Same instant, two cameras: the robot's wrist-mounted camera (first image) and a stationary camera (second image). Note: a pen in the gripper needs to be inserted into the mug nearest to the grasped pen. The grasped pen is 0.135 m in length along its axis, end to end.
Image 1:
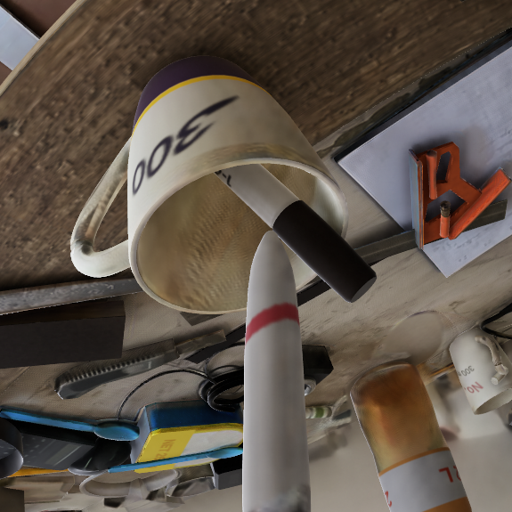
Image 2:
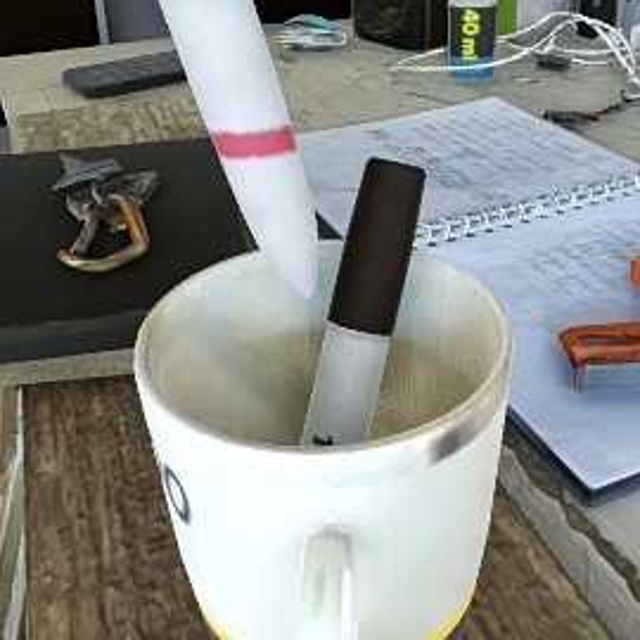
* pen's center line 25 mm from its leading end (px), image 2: (281, 218)

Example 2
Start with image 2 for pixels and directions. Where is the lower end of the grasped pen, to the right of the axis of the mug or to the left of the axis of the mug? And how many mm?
2.9 mm left
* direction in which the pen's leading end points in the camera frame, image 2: [0.23, 0.78, 0.58]

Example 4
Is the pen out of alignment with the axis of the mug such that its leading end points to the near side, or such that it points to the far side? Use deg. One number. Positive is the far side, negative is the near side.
13

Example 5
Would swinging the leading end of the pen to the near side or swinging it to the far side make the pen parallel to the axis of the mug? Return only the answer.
near side
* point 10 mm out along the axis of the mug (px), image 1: (248, 266)
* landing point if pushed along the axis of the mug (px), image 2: (309, 302)

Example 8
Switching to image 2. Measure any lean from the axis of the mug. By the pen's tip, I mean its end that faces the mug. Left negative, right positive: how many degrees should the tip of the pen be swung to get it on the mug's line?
-12°
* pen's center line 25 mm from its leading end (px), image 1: (271, 279)
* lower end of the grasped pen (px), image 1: (270, 231)
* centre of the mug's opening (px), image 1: (241, 246)
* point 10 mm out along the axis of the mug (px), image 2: (321, 291)
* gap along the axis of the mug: 1.4 mm
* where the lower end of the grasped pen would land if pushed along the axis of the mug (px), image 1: (269, 228)
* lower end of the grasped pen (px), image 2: (308, 297)

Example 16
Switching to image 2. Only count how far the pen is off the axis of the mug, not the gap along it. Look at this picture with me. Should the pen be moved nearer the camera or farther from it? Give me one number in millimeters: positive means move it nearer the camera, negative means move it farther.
+12.4 mm

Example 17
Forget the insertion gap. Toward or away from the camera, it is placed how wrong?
Too far away from the camera
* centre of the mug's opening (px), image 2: (322, 329)
